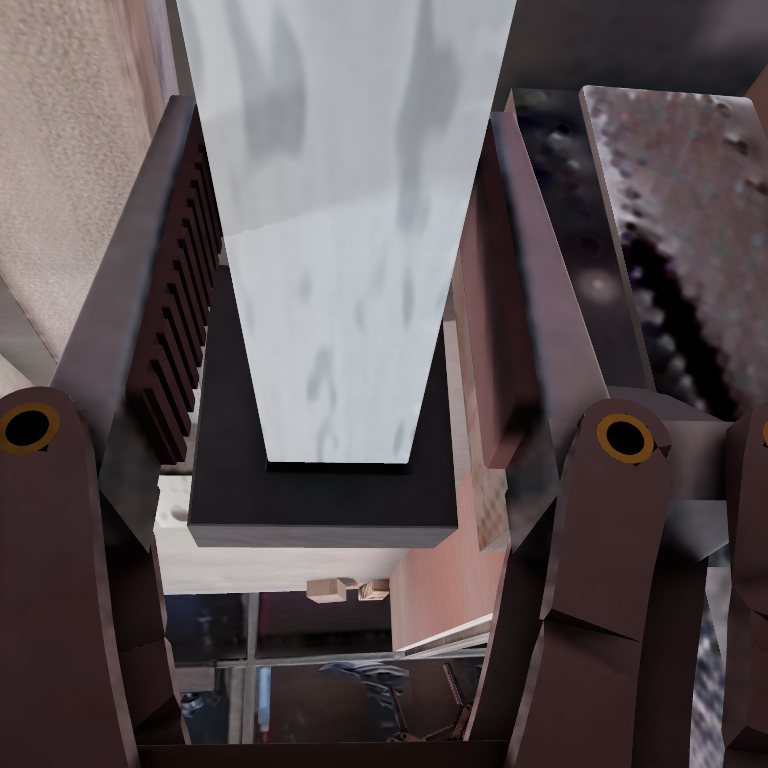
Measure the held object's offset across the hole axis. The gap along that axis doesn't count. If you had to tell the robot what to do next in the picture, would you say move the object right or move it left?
I'd say move it right.

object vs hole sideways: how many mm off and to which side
0.7 mm, left

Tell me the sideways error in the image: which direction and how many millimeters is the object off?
Left, 0.7 mm

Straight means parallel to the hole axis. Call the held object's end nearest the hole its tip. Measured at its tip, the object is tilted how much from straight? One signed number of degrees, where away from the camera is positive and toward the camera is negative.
-5.7°

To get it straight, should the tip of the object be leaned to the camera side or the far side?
Lean it 5.7° to the far side.

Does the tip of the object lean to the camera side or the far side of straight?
It leans to the camera side, by 5.7°.

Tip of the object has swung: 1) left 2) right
2
